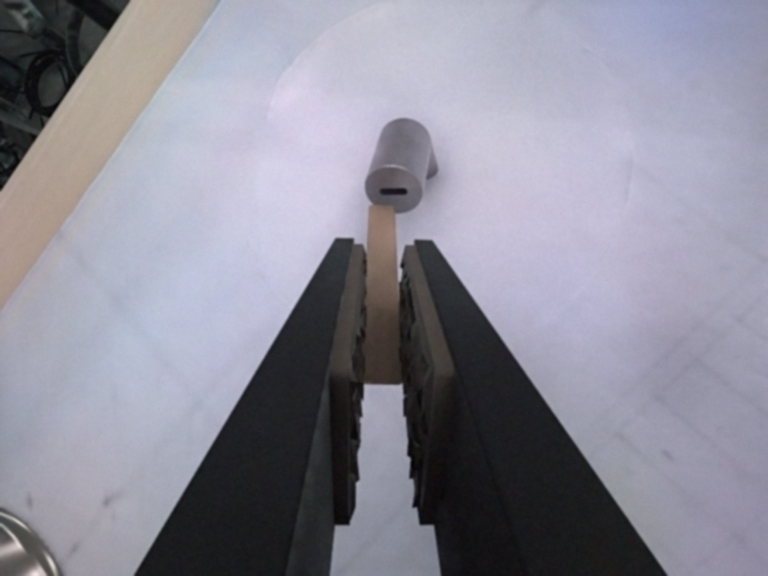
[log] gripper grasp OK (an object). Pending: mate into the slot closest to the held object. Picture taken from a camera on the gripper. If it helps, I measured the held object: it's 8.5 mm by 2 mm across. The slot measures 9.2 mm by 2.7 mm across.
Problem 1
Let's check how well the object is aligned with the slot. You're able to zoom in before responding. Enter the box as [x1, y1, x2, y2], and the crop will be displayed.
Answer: [330, 150, 470, 290]
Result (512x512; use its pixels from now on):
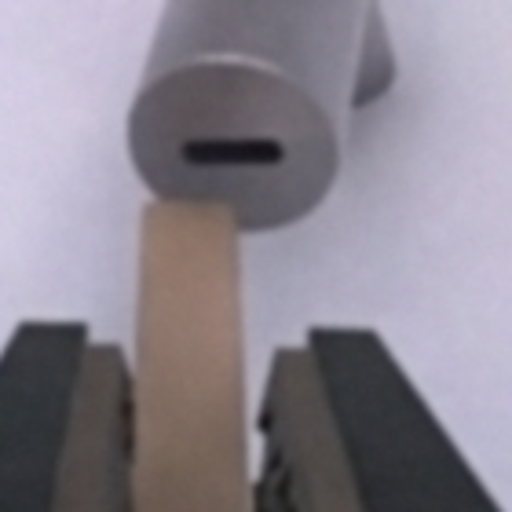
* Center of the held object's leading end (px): x=189, y=207
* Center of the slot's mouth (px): x=231, y=152
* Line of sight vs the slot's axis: 41°
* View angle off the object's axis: 33°
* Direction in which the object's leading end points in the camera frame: [-0.01, -0.72, 0.70]

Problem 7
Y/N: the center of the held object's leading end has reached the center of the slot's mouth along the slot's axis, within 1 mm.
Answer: No
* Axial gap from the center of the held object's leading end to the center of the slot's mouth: 4.0 mm
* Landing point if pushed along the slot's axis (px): x=197, y=177

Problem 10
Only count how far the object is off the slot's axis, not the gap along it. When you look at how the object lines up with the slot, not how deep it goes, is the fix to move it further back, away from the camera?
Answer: No

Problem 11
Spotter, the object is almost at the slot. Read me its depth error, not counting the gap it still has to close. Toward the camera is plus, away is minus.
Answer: -3.9 mm

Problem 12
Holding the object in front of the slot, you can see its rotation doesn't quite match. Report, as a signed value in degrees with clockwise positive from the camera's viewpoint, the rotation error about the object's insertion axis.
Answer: +12 degrees

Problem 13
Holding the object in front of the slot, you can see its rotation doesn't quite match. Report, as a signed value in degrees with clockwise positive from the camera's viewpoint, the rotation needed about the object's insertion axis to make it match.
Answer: -12 degrees

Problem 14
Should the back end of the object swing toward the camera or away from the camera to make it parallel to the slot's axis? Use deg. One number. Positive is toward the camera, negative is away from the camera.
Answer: -11

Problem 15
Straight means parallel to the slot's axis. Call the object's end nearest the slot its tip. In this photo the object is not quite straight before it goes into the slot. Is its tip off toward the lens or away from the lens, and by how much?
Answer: Away from the lens, 11°

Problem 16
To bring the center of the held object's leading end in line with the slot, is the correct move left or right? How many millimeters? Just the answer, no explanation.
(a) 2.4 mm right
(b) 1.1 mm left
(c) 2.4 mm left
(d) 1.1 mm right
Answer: a
